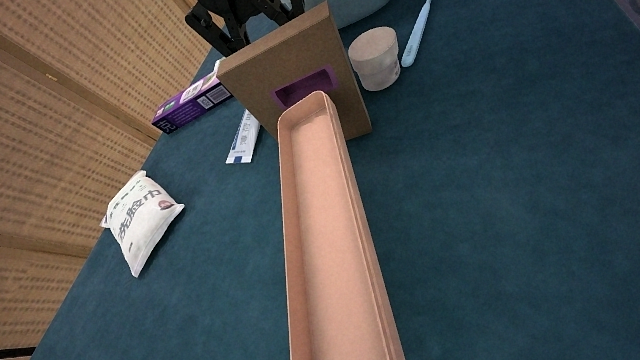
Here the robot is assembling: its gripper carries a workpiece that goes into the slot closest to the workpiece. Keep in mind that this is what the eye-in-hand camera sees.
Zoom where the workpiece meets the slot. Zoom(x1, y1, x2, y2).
zoom(120, 0, 470, 350)
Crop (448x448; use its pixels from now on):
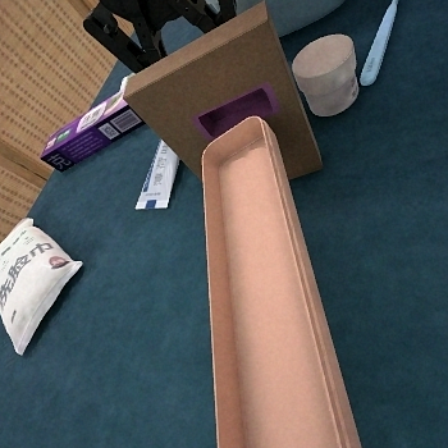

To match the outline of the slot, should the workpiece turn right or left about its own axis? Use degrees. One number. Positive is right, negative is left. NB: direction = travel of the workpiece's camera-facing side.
8

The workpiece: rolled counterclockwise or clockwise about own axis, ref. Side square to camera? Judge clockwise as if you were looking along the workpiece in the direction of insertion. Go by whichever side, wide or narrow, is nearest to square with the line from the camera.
counterclockwise

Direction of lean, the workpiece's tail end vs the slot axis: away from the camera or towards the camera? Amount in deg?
towards, 2 deg

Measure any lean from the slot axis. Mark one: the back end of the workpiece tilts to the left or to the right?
right

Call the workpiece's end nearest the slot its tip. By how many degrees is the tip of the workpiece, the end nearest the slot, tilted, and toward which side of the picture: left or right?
5° to the left

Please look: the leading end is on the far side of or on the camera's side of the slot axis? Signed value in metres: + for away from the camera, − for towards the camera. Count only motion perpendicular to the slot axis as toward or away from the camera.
0.004

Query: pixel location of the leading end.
[236, 138]

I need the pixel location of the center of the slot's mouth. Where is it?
[235, 114]

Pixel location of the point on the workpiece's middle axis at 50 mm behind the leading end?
[245, 193]

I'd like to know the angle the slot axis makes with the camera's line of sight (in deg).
36 deg

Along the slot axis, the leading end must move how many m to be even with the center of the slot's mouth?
0.019 m

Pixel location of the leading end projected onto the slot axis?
[235, 132]

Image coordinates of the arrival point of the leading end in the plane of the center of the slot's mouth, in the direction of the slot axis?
[236, 120]
